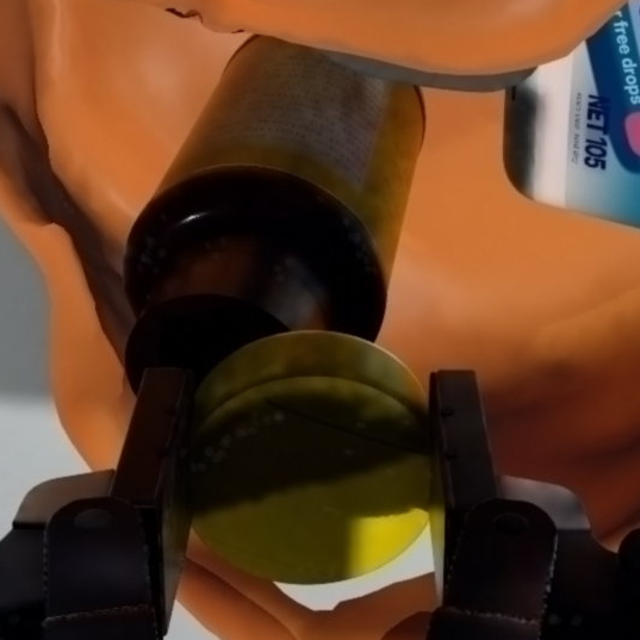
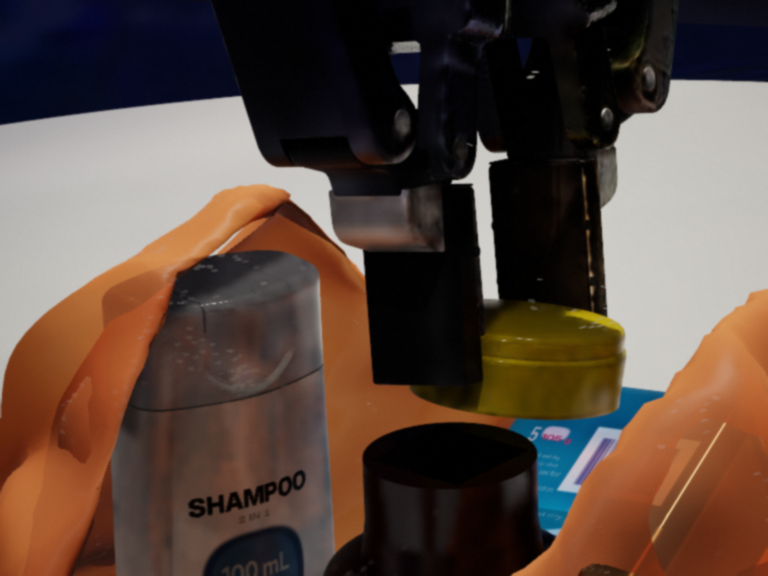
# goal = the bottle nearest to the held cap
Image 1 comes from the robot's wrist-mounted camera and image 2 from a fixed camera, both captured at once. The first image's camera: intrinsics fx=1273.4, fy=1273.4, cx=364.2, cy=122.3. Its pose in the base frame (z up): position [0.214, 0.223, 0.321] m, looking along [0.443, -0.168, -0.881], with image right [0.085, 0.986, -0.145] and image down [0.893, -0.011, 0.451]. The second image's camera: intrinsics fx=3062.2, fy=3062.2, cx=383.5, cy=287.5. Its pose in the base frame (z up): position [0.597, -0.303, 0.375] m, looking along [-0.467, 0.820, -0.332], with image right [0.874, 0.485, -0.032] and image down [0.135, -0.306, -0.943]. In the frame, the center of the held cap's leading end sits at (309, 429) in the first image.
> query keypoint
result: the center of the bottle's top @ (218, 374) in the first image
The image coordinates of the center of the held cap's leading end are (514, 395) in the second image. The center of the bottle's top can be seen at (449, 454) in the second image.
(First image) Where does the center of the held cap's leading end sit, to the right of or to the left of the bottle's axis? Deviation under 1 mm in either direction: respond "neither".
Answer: right
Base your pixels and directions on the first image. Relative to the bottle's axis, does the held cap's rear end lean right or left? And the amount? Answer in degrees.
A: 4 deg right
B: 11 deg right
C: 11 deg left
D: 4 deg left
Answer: B
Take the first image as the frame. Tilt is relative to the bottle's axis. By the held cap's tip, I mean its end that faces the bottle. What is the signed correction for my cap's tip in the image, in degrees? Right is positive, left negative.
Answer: 11°
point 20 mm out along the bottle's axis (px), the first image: (187, 455)
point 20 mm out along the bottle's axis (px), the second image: (447, 354)
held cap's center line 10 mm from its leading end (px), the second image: (518, 343)
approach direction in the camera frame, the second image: [0.03, 0.94, 0.33]
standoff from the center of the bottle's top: 6.9 mm
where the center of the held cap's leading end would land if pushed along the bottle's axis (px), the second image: (514, 429)
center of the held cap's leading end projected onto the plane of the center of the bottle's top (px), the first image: (317, 402)
